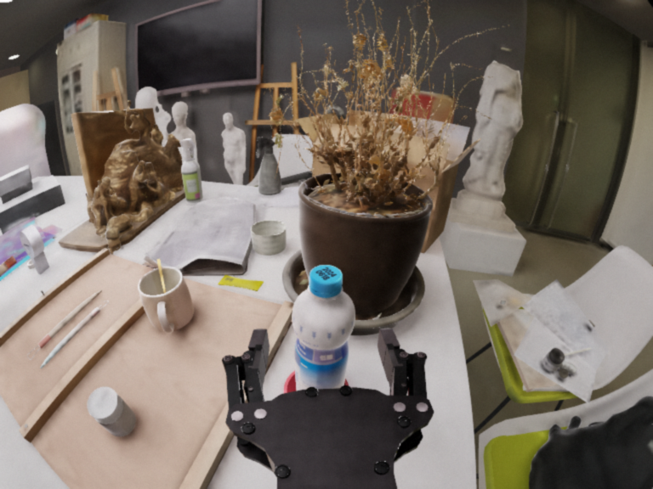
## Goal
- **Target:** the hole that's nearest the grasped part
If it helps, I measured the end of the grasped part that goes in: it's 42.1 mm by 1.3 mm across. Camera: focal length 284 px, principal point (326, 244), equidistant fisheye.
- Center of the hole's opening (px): (26, 245)
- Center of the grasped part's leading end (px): (27, 249)
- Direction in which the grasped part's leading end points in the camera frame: [0.14, -0.51, 0.85]
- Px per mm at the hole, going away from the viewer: 0.1
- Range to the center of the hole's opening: 90.5 cm
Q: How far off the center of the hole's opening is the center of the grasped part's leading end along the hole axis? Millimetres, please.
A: Can't tell exactly at this size: probably 0 to 38 mm. A closer look would settle it.
